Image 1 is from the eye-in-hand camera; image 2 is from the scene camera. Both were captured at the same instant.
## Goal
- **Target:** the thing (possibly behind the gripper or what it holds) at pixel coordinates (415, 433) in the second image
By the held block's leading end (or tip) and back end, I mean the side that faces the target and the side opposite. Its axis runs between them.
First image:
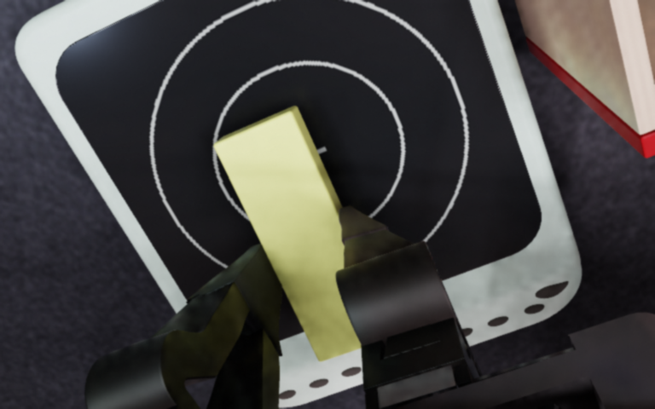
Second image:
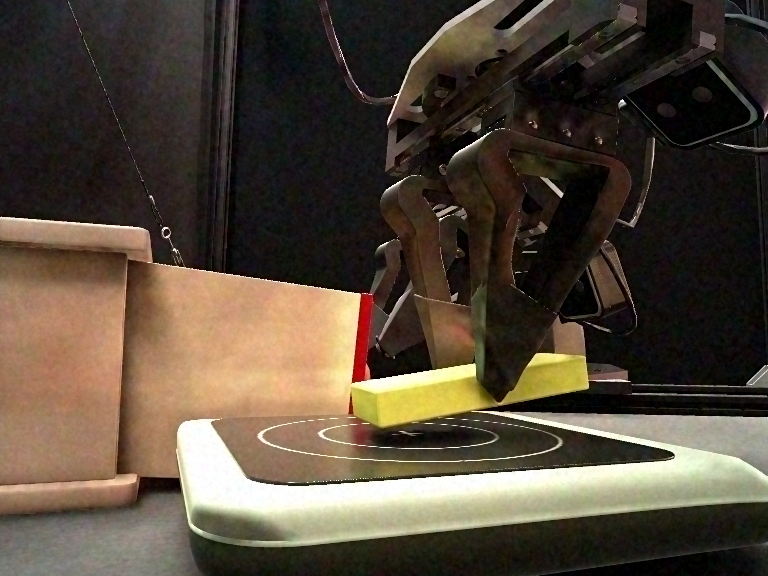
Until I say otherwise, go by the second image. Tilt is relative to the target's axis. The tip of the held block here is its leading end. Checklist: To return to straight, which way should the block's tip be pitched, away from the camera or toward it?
The tip should be pitched 5° toward the camera.
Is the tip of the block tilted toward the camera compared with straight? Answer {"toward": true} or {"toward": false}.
{"toward": false}
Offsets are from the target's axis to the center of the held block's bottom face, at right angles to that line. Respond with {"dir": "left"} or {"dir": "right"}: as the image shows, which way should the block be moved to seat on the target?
{"dir": "left"}
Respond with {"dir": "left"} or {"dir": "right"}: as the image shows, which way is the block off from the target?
{"dir": "right"}
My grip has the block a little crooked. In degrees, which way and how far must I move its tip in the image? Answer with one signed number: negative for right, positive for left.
7°
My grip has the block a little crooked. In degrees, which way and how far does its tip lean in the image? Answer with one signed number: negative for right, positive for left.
-7°
